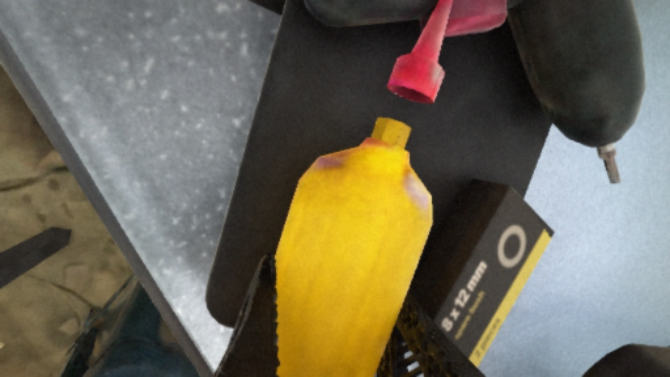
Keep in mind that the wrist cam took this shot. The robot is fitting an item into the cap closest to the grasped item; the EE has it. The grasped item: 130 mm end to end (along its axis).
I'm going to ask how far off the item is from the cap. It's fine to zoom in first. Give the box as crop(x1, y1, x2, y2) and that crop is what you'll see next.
crop(290, 30, 480, 220)
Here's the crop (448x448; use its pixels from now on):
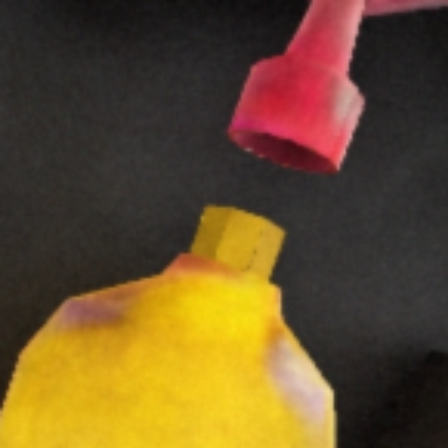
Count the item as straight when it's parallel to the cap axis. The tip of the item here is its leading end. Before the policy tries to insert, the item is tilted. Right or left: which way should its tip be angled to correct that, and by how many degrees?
Right, 3.0 degrees
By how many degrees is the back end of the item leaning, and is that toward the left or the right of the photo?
3.0°, toward the right.
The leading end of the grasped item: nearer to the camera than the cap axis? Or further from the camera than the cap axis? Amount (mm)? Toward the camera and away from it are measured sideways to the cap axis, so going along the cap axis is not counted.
1.9 mm further
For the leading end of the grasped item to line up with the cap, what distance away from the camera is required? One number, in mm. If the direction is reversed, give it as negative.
-1.9
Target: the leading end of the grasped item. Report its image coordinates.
[243, 222]
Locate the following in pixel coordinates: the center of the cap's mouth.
[282, 150]
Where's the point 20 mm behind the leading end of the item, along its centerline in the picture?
[205, 329]
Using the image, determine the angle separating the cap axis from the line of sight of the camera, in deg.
77.0
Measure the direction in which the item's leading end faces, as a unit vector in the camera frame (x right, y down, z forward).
[0.33, -0.94, -0.03]
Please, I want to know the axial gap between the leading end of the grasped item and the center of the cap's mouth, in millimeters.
13.1
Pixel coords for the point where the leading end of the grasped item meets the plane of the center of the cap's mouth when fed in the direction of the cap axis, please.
[273, 150]
